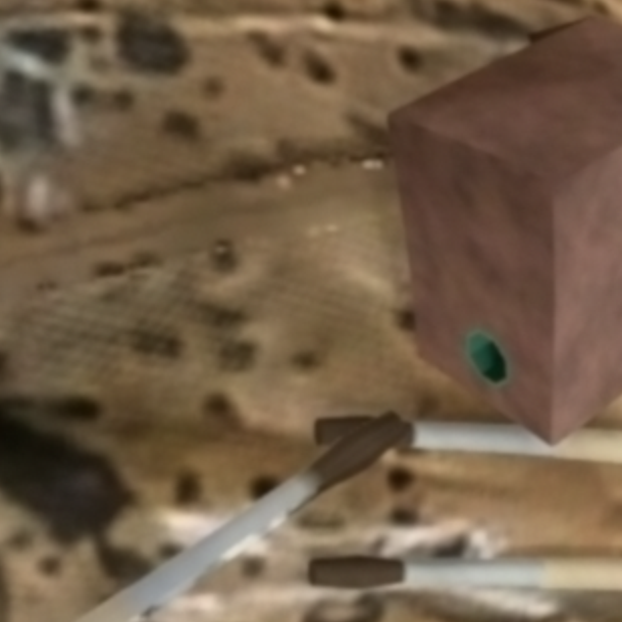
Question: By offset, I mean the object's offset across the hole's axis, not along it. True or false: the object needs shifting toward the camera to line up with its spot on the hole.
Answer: True

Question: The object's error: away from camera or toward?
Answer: Away from the camera.
